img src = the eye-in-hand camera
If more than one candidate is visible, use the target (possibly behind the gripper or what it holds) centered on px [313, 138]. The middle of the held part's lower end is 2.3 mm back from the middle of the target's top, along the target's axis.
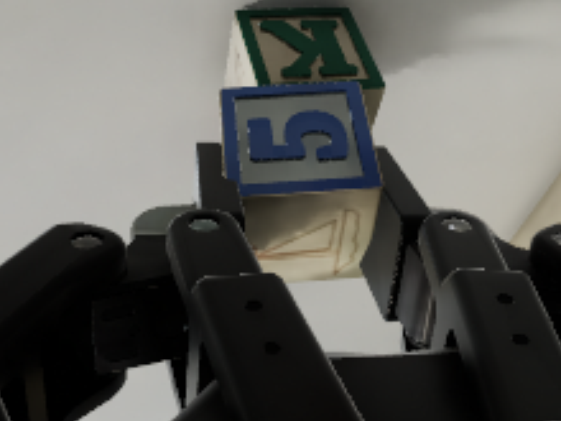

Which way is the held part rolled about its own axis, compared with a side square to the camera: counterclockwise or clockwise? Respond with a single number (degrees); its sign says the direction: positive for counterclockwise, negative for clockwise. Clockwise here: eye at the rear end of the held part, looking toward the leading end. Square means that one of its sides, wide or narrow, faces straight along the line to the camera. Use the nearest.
-7

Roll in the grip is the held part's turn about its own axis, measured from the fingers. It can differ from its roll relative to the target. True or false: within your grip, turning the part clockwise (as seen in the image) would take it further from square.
False

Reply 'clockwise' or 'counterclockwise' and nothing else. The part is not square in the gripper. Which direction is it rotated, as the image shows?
counterclockwise

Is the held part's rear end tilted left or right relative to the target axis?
left

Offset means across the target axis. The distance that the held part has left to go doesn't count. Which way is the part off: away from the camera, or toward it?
toward

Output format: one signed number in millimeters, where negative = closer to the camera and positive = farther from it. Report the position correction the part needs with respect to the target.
7.5

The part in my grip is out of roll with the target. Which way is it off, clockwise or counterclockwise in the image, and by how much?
Counterclockwise, by 8°.

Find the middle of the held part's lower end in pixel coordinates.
(287, 133)

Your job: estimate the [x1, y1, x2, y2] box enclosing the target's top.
[242, 86, 388, 186]

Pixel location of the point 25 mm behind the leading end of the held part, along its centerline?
(299, 224)

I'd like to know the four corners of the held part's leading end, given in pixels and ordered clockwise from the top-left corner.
(218, 86), (359, 79), (347, 174), (222, 181)

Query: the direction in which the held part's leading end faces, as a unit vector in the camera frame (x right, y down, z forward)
[0.00, -0.71, 0.70]

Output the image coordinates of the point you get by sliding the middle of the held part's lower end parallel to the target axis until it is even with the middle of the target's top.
(285, 125)

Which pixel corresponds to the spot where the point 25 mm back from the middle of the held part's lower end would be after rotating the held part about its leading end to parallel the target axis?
(315, 223)
